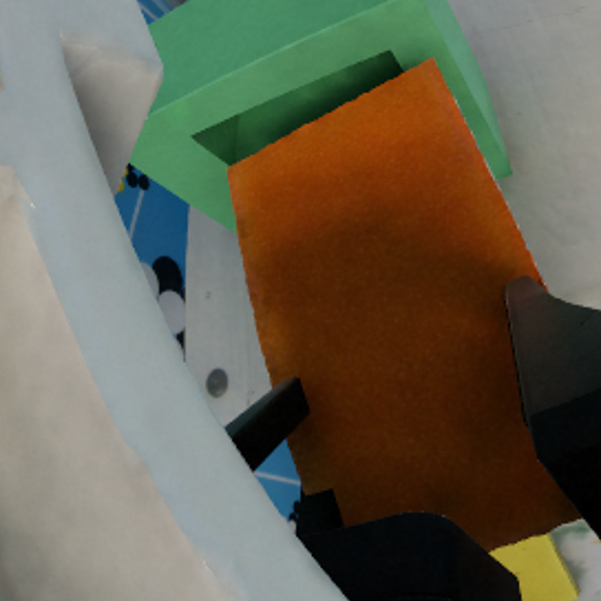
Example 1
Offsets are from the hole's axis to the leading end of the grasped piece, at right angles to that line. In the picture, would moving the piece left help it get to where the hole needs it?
Yes
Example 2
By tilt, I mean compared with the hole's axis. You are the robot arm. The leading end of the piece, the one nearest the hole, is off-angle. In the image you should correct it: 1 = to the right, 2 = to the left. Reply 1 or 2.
1
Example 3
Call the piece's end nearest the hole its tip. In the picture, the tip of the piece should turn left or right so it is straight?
right
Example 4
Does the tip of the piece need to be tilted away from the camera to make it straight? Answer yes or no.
yes
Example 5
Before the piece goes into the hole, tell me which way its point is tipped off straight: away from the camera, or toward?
Toward
